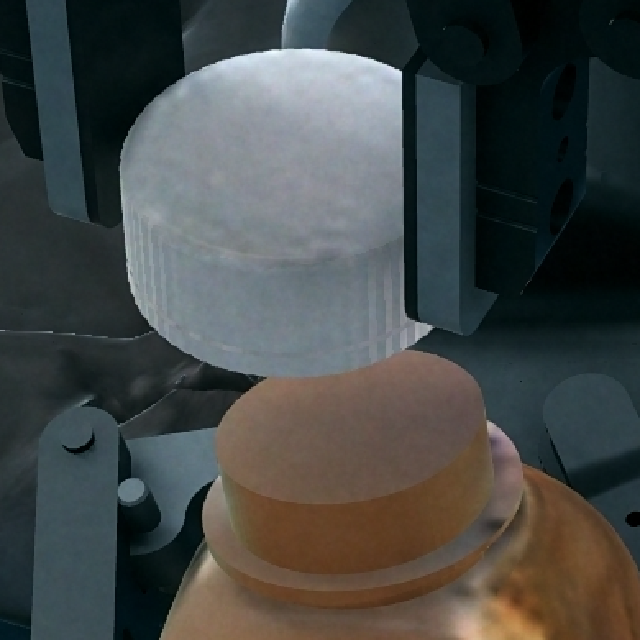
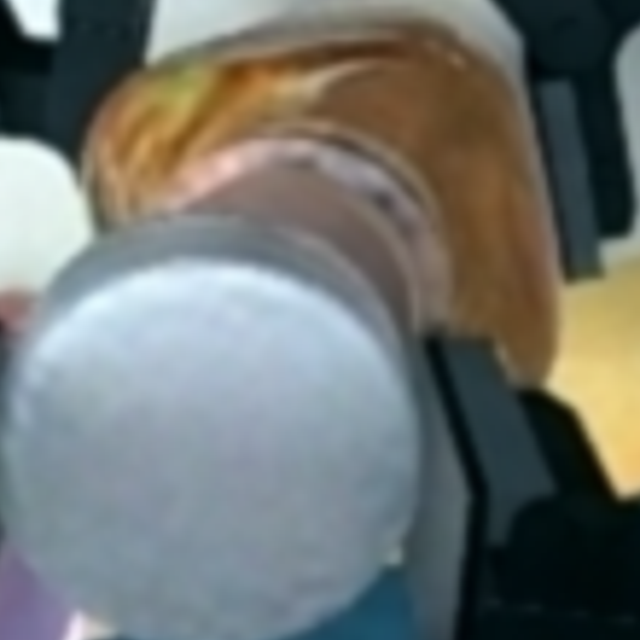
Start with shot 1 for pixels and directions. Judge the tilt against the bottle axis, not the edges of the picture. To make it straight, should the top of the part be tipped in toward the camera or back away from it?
It should be tipped 11 degrees back away from the camera.
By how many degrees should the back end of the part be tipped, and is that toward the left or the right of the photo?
6°, toward the left.
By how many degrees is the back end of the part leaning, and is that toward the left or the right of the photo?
6°, toward the right.
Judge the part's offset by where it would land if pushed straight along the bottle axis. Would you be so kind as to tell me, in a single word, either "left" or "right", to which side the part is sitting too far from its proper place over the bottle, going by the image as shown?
left
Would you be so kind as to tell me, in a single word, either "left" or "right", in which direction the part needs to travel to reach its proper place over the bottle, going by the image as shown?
right
